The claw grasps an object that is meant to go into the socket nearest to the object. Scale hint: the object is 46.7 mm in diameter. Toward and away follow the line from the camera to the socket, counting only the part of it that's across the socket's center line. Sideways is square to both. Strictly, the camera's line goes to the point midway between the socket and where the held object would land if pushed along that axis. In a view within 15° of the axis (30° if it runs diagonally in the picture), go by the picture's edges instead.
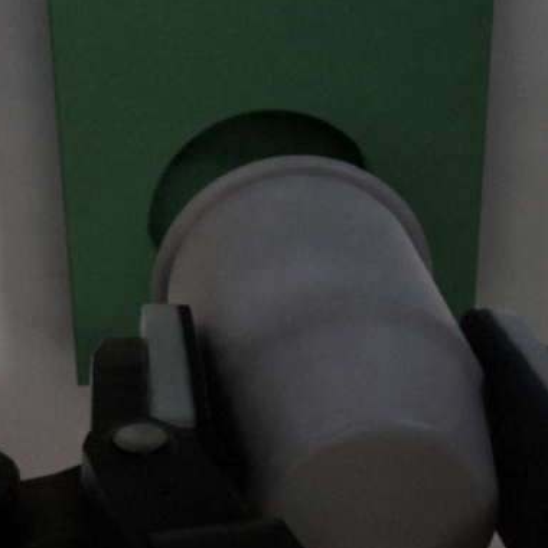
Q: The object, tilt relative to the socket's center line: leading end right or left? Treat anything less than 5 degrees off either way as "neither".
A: neither

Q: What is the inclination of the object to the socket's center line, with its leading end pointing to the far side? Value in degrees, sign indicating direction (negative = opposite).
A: 0

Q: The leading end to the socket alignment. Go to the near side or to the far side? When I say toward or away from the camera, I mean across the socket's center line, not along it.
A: far side

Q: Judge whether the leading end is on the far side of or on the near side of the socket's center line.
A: near side
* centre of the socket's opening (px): (266, 226)
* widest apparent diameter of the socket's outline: 240 px
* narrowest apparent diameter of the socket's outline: 221 px
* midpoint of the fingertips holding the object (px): (320, 366)
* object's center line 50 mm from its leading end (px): (342, 433)
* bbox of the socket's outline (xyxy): [147, 110, 385, 334]
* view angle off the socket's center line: 21 degrees
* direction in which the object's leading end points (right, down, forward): [0.01, -0.39, 0.92]
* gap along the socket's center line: 49.2 mm
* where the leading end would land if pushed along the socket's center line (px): (253, 195)
